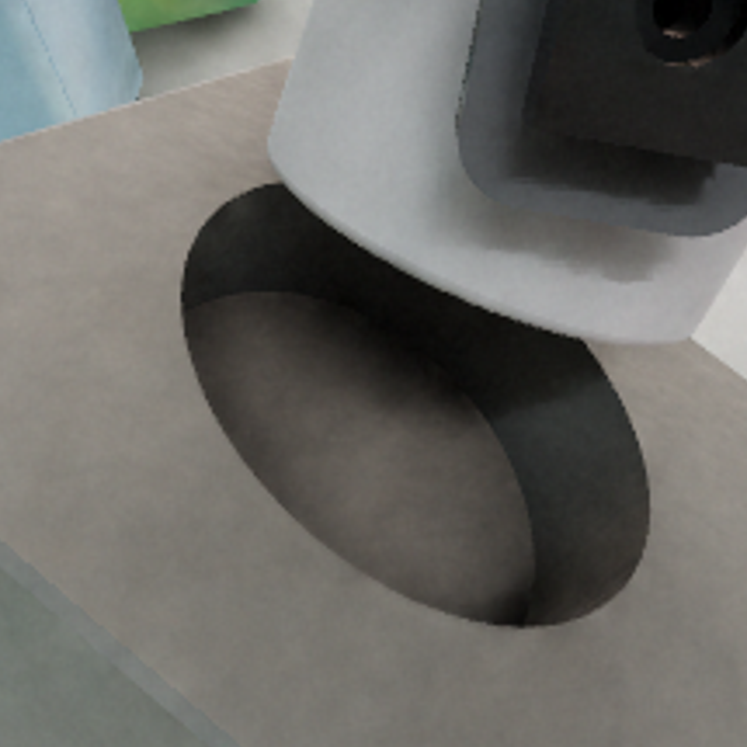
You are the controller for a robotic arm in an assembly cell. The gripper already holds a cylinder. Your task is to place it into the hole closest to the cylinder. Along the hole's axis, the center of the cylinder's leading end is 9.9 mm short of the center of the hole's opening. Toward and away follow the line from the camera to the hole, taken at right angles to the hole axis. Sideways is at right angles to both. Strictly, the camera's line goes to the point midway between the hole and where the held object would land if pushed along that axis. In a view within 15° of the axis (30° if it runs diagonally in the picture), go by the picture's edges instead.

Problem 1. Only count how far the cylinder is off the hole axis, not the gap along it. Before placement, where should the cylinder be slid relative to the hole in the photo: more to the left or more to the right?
It should be slid more to the right.
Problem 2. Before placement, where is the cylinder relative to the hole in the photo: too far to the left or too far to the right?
It's too far to the left.
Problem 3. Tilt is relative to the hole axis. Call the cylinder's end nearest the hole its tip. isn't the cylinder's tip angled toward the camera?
yes
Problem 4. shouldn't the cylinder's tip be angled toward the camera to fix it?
no
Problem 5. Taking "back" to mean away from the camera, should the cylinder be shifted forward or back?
forward
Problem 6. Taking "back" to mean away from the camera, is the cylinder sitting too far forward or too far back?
too far back
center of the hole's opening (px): [437, 354]
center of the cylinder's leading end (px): [478, 223]
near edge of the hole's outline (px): [308, 531]
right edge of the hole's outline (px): [648, 529]
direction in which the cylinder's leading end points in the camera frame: [-0.36, 0.87, 0.35]
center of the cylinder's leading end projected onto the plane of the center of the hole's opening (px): [435, 278]
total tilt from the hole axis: 16°
